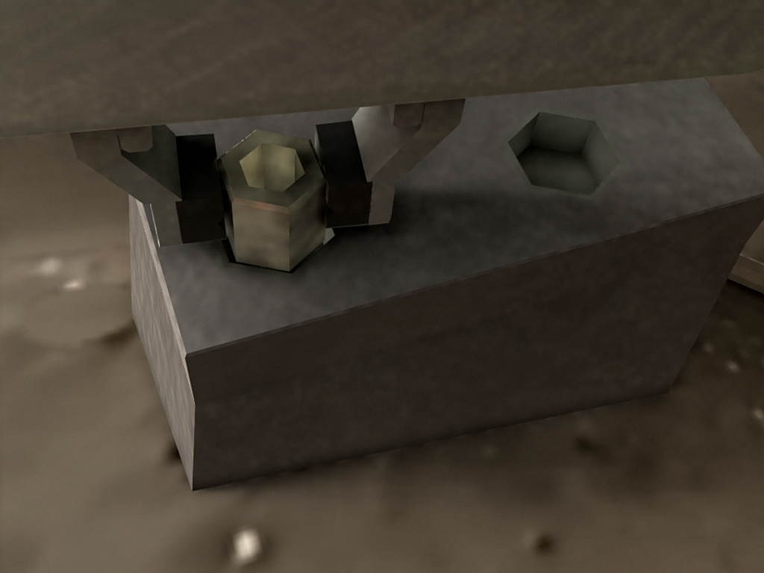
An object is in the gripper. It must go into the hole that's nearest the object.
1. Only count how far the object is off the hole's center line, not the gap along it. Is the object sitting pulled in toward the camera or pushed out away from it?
Pulled in toward the camera, 2.0 mm.
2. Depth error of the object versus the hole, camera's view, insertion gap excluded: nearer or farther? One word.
nearer
